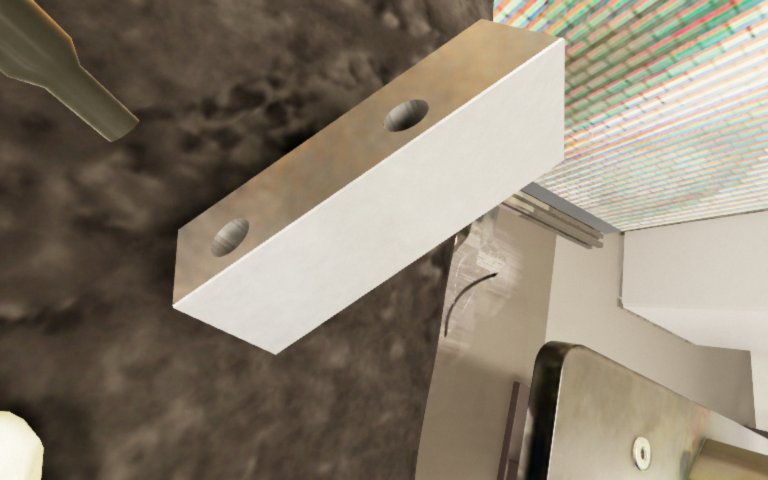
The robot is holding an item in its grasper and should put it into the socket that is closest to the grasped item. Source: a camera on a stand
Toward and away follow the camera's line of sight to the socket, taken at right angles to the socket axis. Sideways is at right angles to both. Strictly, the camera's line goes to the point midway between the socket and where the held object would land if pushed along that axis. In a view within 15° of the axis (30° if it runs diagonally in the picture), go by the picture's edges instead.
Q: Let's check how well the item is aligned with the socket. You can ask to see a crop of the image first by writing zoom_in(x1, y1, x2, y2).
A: zoom_in(0, 0, 360, 360)
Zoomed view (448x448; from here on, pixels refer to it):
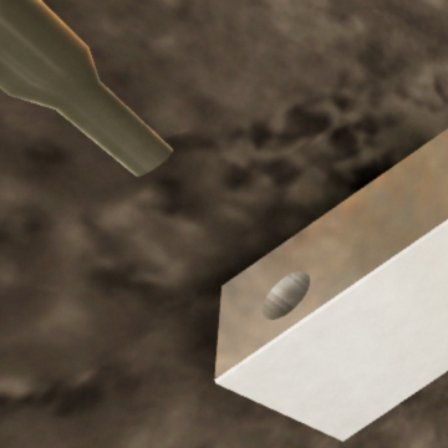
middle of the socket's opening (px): [286, 294]
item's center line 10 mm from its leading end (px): [78, 94]
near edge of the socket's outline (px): [298, 304]
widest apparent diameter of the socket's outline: 62 px
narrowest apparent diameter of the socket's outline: 30 px
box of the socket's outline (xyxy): [262, 271, 310, 320]
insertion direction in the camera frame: [0.40, 0.56, 0.73]
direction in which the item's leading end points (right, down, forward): [0.35, 0.58, 0.73]
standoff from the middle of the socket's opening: 27.1 mm
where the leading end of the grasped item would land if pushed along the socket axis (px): [295, 276]
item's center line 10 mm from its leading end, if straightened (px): [74, 97]

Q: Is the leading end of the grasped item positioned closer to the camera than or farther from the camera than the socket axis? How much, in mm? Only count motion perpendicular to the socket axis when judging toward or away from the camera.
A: farther, 2.0 mm

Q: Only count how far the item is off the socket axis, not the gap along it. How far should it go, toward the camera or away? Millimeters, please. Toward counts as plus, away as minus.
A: +2.0 mm

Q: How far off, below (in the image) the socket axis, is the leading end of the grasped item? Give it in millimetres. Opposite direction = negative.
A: -3.7

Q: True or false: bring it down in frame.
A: True

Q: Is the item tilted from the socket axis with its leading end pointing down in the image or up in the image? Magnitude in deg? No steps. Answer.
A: down, 2.9°

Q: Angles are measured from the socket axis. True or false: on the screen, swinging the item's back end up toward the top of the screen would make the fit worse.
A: True
